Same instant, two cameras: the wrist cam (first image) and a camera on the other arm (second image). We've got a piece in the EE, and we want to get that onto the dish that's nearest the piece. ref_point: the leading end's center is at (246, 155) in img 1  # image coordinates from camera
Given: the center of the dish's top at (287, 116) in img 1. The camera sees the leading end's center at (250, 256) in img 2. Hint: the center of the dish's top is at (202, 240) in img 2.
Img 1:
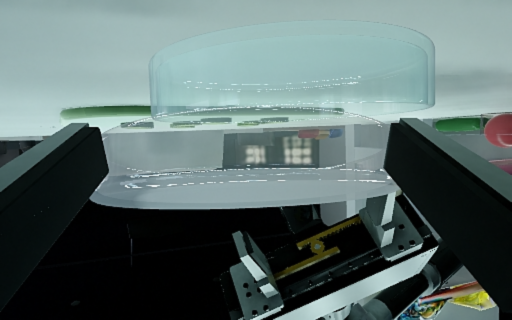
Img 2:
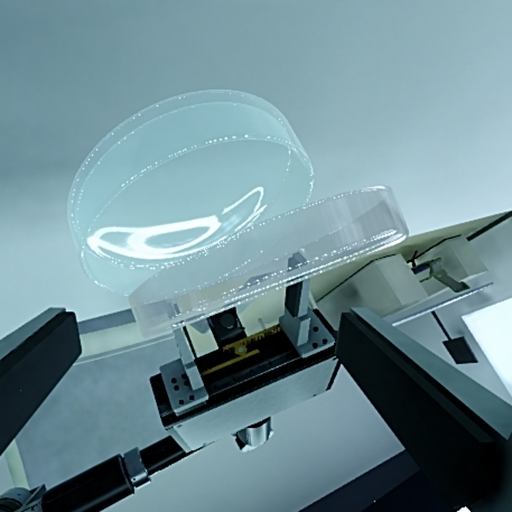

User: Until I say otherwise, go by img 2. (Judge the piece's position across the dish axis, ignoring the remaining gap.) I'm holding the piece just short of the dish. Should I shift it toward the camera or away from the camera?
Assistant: I should shift it toward the camera.

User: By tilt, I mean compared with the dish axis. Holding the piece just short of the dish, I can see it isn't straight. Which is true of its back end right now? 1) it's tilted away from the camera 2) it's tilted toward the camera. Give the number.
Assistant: 1

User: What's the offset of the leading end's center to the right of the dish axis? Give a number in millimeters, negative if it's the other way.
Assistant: 15
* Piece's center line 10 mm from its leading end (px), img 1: (247, 181)
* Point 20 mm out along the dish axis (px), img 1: (289, 169)
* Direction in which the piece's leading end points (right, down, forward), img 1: [-0.04, -0.98, 0.19]
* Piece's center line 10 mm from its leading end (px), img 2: (259, 278)
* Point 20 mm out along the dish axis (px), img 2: (220, 281)
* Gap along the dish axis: 14 mm
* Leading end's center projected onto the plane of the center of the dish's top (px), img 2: (237, 228)
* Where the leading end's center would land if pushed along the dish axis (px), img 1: (244, 117)
